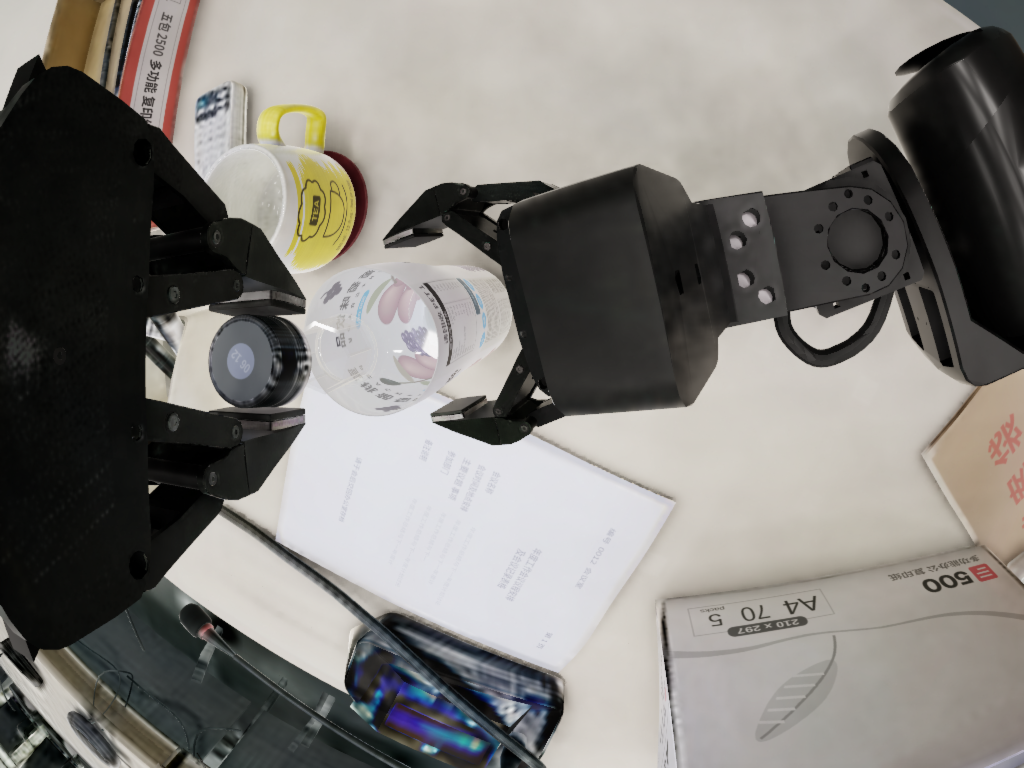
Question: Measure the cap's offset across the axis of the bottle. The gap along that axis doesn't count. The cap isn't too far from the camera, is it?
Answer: Yes, it is.
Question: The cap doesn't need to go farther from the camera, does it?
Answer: No, it doesn't.
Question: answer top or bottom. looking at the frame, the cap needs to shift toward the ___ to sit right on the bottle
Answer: bottom
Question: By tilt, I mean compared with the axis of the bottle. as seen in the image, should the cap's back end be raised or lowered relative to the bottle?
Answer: it should be lowered.
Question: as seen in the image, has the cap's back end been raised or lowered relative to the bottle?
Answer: it's been raised.
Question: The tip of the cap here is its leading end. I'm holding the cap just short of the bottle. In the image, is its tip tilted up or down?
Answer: Down
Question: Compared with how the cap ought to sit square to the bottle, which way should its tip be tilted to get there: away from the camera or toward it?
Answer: Toward it
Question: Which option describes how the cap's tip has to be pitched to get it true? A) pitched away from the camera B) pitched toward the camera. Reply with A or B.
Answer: B
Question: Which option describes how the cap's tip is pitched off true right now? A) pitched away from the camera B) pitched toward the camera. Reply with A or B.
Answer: A
